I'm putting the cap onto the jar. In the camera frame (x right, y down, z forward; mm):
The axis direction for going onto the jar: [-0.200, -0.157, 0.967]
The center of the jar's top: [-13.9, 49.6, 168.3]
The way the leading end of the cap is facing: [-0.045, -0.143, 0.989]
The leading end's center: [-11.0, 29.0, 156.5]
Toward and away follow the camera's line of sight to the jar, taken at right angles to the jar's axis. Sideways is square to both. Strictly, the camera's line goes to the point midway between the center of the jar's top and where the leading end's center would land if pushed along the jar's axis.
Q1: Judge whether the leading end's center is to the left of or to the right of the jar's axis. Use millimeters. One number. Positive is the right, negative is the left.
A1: +7.3

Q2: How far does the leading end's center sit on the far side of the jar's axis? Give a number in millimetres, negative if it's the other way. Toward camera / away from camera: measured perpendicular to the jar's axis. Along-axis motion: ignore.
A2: -21.0

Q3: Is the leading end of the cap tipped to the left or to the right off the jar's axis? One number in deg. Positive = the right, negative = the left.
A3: +8

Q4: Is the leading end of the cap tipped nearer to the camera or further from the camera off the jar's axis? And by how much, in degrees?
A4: 3° further
